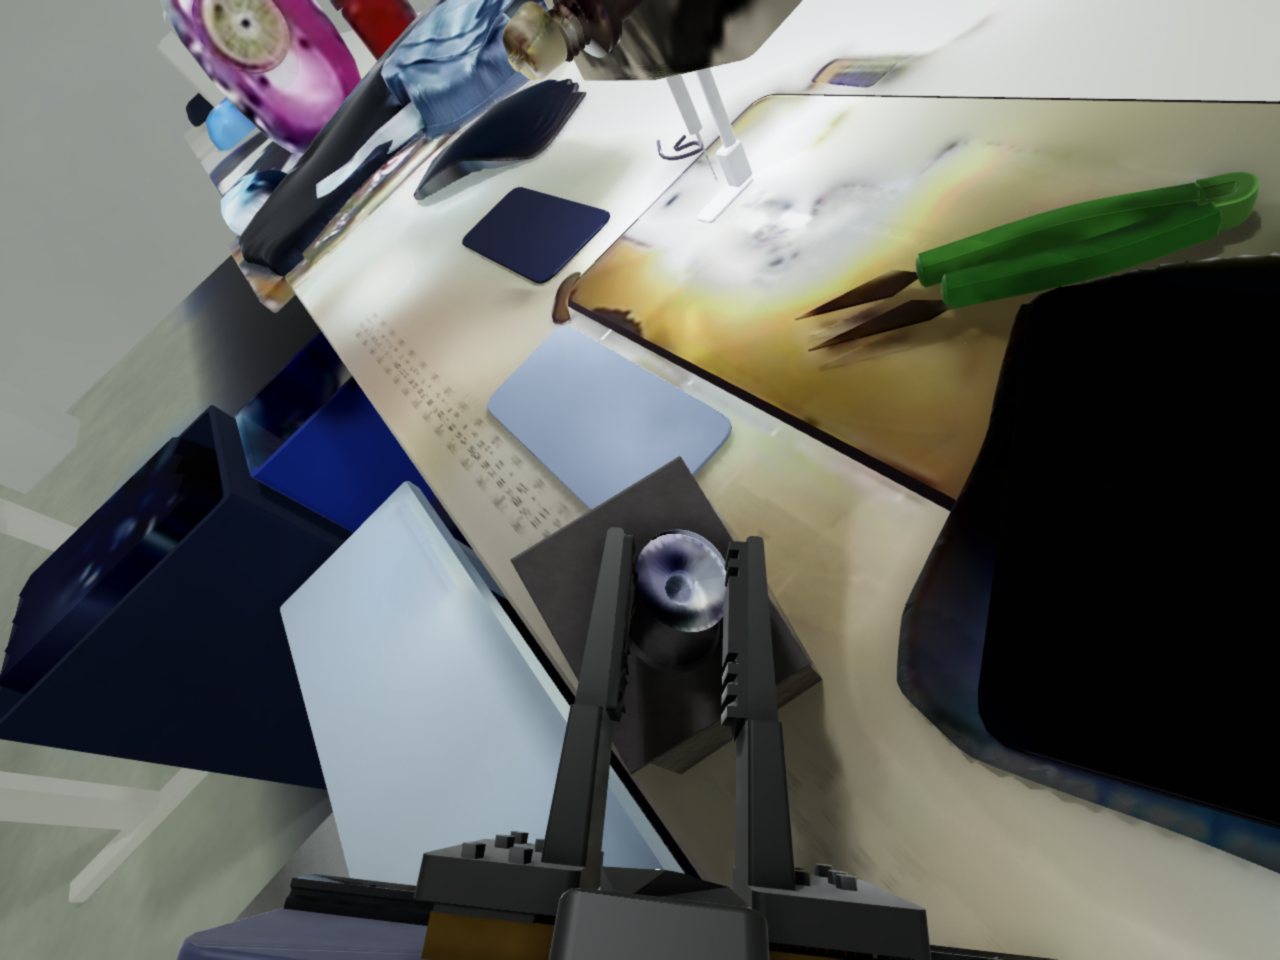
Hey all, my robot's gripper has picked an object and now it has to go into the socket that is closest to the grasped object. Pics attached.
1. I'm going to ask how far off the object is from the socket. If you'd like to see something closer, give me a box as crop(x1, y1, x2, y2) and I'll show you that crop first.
crop(440, 430, 810, 800)
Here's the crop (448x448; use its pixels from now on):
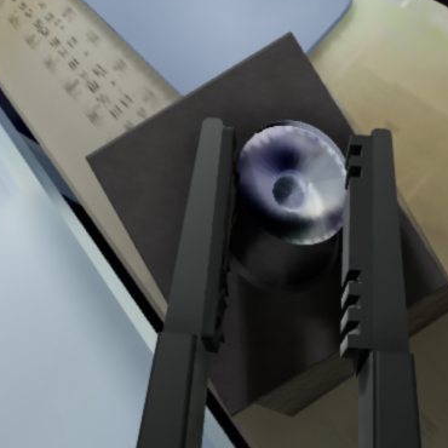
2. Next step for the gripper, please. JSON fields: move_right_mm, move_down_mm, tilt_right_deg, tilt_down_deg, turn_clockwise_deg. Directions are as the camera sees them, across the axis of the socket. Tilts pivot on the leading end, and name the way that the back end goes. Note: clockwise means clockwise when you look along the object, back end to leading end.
{"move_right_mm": -4.6, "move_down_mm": 10.5, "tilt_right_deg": 2, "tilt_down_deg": -14, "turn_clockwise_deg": 0}
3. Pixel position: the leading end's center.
(296, 176)
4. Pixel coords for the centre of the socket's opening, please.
(275, 225)
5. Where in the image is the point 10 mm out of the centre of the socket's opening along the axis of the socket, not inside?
(274, 231)
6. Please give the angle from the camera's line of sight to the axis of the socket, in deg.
6°
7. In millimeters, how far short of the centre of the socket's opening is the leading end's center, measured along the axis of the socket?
Hard to tell when looking along the axis: roughly 0 to 13 mm. A side view would help.
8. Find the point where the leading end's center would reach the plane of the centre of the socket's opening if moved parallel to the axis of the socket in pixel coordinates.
(296, 175)
